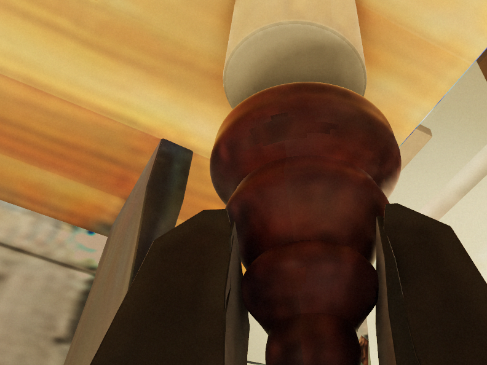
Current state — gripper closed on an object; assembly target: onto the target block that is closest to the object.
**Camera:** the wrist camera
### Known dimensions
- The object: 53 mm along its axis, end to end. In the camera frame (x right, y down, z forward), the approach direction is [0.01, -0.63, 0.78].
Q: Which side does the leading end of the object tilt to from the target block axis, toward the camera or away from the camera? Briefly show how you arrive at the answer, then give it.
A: Leading end at [303, 138]
30 mm back along its center line: [309, 281]
If it were straight, that would be at [305, 267]
The difference has a component of 15.8 px away from the camera
At about 4.26 px/mm, that's 15.8 / 4.26 = 3.7 mm
Its tail end leans asin(3.7 / 30) = 7° that way, so its leading end points toward the camera
Answer: toward

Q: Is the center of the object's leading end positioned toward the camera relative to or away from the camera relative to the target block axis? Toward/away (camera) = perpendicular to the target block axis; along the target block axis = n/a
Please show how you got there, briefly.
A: Leading end at [303, 138], target block at [294, 86]
Gap along the axis ≈ 12.3 mm
Pushed straight on, it lands at [303, 99]
Its miss has a component of 13.2 px away from the camera
Scale that way ≈ 4.12 px/mm
Offset = 13.2 / 4.12 = 3.2 mm
Answer: away

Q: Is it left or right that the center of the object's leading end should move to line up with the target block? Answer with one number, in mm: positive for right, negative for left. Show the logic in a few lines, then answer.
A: Leading end at [303, 138], target block at [294, 86]
Gap along the axis ≈ 12.3 mm
Pushed straight on, it lands at [303, 99]
Its miss has a component of 8.6 px right
Scale that way ≈ 5.04 px/mm
Offset = 8.6 / 5.04 = 1.7 mm
Answer: -1.7

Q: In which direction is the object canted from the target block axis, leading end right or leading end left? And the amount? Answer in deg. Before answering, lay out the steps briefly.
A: Leading end at [303, 138]
30 mm back along its center line: [309, 281]
If it were straight, that would be at [305, 267]
The difference has a component of 4.4 px right
At about 6.72 px/mm, that's 4.4 / 6.72 = 0.7 mm
Its tail end leans asin(0.7 / 30) = 1° that way, so its leading end points left
Answer: left, 1°
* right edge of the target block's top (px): [367, 85]
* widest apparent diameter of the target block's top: 145 px
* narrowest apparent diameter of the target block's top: 119 px
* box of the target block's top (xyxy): [222, 21, 366, 141]
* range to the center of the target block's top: 12.2 cm
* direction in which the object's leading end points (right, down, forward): [-0.01, -0.72, 0.70]
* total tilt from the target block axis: 7°
